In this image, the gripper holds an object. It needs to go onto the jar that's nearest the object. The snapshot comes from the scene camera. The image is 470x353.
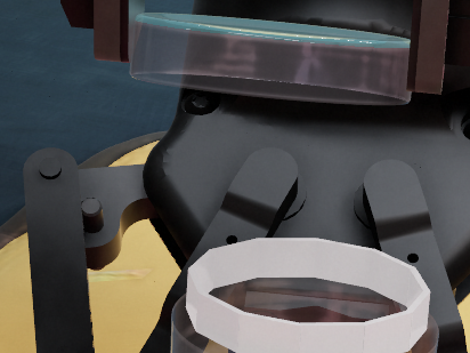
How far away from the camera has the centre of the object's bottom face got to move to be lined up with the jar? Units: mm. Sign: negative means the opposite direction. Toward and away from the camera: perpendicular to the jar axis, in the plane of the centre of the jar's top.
3
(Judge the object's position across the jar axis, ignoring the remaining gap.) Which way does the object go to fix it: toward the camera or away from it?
Away from the camera, 3 mm.
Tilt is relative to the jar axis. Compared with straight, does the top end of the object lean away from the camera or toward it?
away
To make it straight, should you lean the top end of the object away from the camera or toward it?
toward
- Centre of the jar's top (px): [309, 279]
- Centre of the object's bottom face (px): [270, 89]
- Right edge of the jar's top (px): [429, 288]
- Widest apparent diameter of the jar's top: 238 px
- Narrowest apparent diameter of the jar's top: 89 px
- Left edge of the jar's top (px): [189, 270]
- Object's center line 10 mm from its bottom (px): [274, 37]
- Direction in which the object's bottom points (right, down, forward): [-0.10, 0.99, 0.13]
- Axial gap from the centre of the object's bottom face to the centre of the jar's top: 40 mm
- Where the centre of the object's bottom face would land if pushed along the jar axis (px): [256, 280]
